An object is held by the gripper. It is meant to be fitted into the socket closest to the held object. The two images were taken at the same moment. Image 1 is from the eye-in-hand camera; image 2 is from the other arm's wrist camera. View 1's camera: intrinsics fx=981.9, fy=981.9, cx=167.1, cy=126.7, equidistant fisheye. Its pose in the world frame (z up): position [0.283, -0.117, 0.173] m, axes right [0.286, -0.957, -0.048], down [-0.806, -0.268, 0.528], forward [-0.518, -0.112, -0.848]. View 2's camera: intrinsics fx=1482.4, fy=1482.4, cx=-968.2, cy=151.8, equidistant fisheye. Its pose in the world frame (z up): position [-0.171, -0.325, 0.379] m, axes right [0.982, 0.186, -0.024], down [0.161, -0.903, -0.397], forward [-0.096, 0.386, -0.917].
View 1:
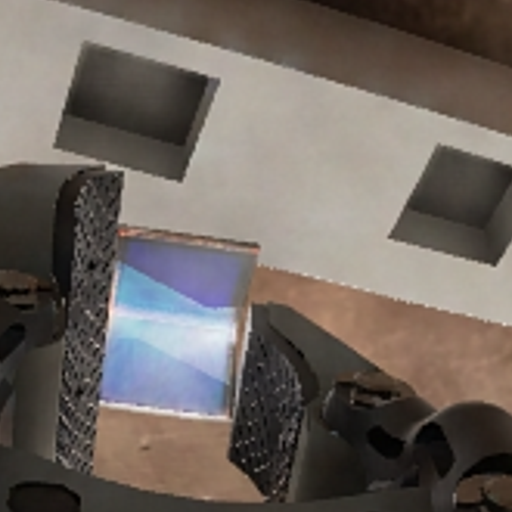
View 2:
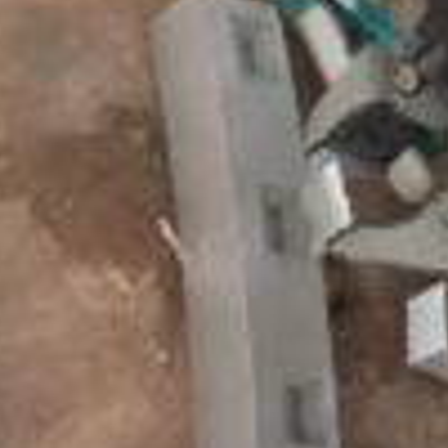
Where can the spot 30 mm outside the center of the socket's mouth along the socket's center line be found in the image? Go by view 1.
x=118, y=221
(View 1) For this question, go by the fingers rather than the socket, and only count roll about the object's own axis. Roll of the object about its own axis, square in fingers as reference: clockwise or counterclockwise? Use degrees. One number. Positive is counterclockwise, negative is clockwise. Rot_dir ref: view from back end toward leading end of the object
-2
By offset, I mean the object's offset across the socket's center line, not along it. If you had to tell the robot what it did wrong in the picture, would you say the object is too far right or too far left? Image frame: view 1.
I'd say it's too far right.
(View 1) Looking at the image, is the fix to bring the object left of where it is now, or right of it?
The fix is to bring it left.
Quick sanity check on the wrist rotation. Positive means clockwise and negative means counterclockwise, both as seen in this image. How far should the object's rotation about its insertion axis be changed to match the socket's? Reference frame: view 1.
8°
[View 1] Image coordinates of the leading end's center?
x=179, y=279
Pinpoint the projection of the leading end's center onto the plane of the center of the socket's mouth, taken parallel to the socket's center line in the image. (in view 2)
x=269, y=250
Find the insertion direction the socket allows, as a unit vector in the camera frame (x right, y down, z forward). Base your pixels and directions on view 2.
[0.02, 0.40, 0.92]
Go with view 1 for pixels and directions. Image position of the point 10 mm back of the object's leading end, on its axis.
x=176, y=327
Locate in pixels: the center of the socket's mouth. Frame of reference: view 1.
x=134, y=114
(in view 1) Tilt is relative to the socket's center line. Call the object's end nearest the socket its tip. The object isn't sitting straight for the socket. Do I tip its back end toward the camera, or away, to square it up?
Toward
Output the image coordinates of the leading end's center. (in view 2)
x=324, y=218
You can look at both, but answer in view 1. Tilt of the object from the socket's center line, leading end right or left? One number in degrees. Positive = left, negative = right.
0
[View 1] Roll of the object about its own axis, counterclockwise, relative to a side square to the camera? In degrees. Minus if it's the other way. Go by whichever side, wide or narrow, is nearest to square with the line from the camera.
-6
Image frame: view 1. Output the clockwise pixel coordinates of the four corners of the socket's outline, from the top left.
x=83, y=39, x=221, y=79, x=181, y=183, x=52, y=147
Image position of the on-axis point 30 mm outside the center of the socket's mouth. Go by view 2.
x=341, y=184
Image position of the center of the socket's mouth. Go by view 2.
x=284, y=220
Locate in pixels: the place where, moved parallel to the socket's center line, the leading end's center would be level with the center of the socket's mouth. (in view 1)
x=185, y=176
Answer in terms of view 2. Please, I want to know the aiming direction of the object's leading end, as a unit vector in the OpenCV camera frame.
[0.09, 0.40, 0.91]
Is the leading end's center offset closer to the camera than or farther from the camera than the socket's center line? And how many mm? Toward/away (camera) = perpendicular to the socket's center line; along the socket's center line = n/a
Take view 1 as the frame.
12 mm farther
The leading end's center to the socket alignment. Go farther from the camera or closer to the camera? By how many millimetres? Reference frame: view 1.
12 mm closer
